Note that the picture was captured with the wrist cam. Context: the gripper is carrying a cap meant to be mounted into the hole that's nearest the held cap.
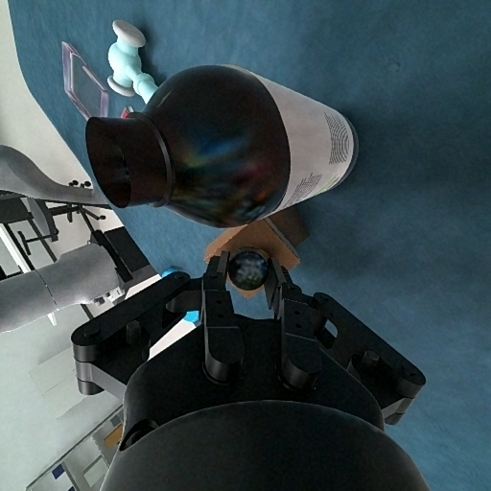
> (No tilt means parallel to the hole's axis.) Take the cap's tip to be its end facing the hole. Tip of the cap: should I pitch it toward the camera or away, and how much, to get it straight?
Toward, 15.0°
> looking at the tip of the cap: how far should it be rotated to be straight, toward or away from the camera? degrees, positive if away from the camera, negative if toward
-15.0°
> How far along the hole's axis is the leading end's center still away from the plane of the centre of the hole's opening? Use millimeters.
6 mm
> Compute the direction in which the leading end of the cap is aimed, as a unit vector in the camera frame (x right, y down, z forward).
[-0.03, -0.19, 0.98]
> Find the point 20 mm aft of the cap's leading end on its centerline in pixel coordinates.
(248, 272)
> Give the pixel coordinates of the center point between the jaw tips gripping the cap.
(247, 269)
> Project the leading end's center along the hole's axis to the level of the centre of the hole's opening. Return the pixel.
(247, 261)
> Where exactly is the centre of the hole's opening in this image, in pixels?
(252, 266)
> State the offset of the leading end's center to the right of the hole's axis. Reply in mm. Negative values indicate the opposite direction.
-4
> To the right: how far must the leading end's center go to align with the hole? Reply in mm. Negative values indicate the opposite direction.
4
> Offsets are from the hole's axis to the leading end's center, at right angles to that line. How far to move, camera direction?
6 mm away from the camera.
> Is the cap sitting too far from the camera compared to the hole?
No
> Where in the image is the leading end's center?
(247, 264)
